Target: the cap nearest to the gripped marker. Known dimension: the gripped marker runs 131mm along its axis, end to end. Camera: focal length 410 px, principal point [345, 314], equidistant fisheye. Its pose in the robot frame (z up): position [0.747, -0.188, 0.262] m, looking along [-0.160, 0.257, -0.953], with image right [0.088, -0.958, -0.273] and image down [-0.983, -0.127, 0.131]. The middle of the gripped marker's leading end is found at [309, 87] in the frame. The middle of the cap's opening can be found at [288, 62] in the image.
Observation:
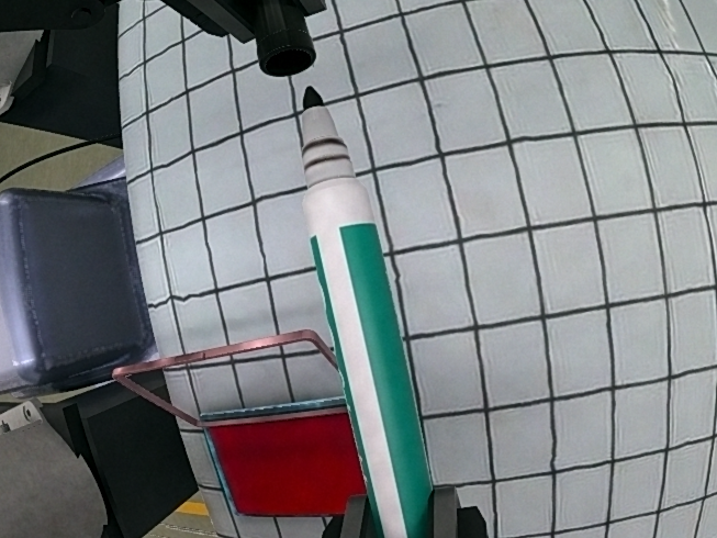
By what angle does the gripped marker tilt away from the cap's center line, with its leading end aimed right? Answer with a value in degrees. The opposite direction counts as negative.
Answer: 0
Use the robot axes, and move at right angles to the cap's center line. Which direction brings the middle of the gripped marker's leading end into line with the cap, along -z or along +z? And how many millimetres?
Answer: 2 mm -z
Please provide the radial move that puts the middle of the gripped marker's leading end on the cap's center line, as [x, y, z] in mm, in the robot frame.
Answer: [-1.5, 4.3, -2.2]
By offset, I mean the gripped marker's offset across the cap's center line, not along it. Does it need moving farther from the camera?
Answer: Yes.
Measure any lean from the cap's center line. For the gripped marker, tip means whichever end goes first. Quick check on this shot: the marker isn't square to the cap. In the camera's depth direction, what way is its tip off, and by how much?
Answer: Away from the camera, 2°
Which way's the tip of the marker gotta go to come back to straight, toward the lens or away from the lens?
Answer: Toward
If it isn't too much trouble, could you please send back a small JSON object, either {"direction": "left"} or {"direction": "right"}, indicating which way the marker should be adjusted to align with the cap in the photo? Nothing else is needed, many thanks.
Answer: {"direction": "left"}
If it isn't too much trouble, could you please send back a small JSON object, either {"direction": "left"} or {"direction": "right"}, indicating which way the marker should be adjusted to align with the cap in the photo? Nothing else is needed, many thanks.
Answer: {"direction": "left"}
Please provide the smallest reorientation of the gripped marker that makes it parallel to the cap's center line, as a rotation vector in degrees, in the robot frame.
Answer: [1, -2, 0]
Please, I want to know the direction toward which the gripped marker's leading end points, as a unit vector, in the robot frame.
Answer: [0.94, 0.33, -0.05]
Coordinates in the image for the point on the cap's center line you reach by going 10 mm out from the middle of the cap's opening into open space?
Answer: [295, 91]
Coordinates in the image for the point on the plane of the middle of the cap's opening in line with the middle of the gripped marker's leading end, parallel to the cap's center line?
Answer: [300, 53]
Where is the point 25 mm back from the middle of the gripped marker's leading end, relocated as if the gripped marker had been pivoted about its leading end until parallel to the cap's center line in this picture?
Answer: [329, 172]
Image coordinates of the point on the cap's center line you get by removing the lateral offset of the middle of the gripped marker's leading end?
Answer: [296, 96]
